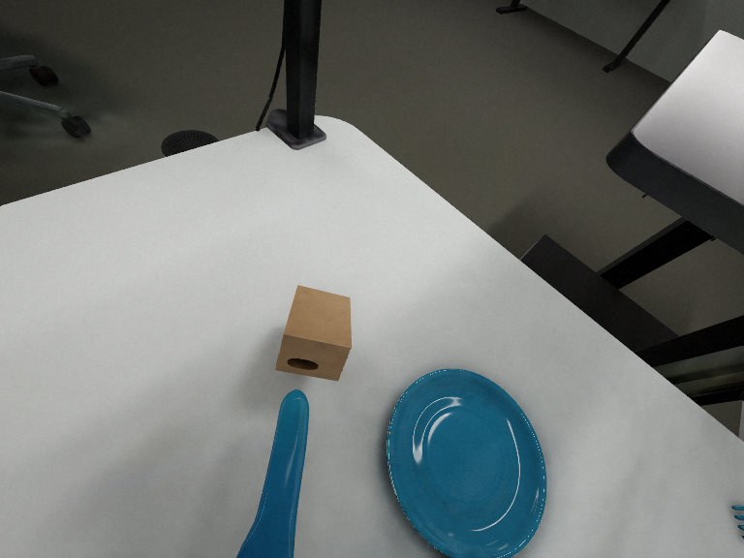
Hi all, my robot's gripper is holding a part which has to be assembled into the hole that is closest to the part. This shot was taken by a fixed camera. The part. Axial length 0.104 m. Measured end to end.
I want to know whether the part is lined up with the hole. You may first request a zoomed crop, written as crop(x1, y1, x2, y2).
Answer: crop(180, 330, 370, 520)
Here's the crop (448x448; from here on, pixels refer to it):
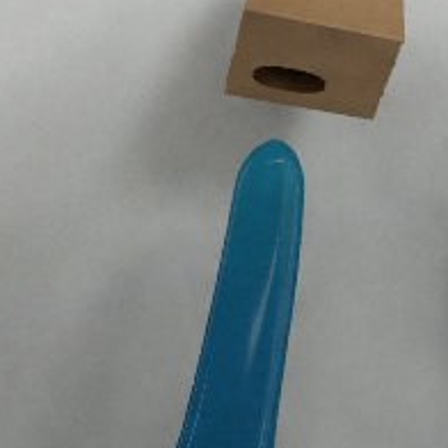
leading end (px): (276, 143)
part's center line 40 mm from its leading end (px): (234, 401)
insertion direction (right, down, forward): [-0.08, -0.47, 0.88]
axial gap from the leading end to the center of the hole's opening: 12.6 mm
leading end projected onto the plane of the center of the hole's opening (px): (285, 92)
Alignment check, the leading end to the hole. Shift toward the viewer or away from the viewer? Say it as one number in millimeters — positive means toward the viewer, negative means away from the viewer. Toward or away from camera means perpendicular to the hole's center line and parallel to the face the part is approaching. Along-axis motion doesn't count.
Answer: 3.3
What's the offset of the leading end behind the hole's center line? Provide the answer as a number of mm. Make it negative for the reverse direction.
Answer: 3.3
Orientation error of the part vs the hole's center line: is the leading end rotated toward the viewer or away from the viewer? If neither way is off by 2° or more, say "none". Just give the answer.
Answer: toward
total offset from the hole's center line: 3.3 mm
